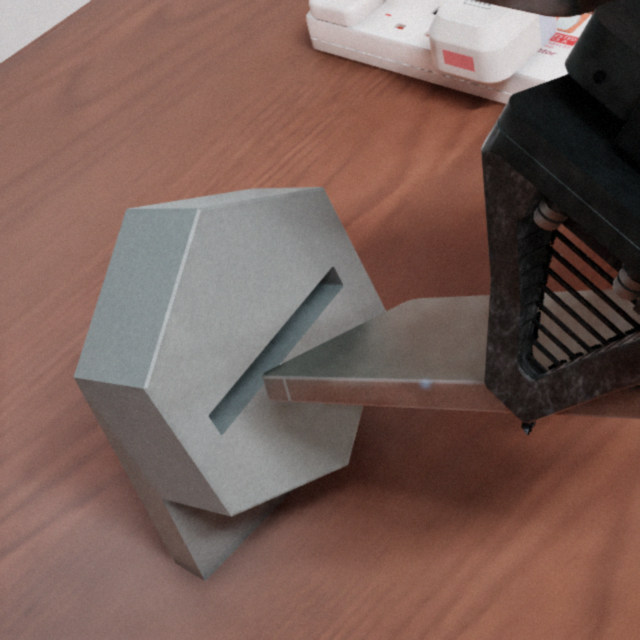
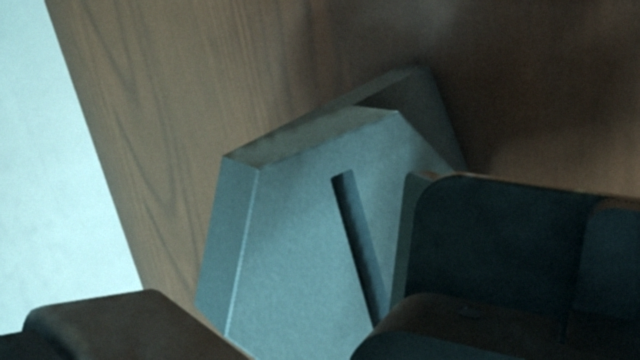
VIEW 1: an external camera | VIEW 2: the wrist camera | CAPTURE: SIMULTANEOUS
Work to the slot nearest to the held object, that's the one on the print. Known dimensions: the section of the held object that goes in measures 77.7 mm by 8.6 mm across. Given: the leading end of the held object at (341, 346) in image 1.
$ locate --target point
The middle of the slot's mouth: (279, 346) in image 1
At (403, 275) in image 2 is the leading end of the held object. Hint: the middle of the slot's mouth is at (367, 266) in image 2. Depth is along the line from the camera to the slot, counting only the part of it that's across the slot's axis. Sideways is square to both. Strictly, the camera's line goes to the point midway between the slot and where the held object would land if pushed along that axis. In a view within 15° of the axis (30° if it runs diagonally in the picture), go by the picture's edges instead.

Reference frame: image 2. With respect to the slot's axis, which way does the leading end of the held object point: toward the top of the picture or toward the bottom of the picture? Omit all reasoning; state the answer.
up
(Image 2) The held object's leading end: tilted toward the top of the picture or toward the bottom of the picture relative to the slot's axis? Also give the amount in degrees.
5.5° up
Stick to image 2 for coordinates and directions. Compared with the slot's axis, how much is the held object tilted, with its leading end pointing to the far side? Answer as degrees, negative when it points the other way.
4.1
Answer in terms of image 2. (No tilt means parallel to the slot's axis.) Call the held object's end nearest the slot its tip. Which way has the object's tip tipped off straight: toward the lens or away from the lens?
Away from the lens, by 4.1°.
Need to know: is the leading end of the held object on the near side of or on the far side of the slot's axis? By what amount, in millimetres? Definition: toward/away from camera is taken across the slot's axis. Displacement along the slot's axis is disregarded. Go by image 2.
2.5 mm to the near side
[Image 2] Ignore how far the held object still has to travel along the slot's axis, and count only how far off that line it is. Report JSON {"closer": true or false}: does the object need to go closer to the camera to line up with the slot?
{"closer": false}
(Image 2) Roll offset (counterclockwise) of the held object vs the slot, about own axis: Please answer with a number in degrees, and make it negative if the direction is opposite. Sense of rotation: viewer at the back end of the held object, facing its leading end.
-21.9
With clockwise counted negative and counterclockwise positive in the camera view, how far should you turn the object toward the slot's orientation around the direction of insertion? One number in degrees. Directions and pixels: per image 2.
+21.9°
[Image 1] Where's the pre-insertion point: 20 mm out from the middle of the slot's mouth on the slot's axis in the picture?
(321, 351)
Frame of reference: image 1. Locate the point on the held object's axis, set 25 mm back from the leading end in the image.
(394, 346)
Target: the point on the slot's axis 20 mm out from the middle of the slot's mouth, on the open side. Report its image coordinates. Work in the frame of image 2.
(395, 280)
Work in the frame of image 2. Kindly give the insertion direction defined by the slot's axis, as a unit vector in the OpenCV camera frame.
[-0.45, -0.15, 0.88]
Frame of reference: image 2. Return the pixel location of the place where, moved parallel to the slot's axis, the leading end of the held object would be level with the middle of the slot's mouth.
(365, 257)
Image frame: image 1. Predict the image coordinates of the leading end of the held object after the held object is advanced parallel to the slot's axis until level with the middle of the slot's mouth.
(286, 340)
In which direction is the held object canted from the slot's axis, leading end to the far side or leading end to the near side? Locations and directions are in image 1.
far side
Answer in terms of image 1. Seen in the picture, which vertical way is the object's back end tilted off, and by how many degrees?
Up, 4.2°
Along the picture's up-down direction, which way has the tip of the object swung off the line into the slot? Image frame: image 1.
Downward
